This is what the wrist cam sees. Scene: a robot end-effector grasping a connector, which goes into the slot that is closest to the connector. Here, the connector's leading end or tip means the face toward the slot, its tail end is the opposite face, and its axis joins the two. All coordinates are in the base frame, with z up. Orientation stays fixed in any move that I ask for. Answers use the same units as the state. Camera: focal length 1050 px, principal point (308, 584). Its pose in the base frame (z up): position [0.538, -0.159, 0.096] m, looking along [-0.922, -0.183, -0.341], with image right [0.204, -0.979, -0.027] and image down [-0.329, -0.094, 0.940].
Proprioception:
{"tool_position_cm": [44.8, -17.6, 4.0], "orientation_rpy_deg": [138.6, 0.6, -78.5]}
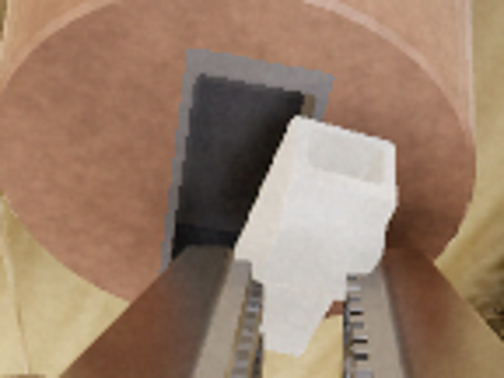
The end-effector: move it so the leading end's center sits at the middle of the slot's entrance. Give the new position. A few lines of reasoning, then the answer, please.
Now at [44.8, -17.6, 4.0]
Move by [0.2, 0.7, -0.1]
x: 44.8 + 0.2 = 45.0
y: -17.6 + 0.7 = -16.9
z: 4.0 - 0.1 = 3.9
Answer: [45.0, -16.9, 3.9]

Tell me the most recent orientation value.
[138.6, 0.6, -78.5]

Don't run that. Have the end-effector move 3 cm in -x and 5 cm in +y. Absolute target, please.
[41.8, -12.6, 4.0]
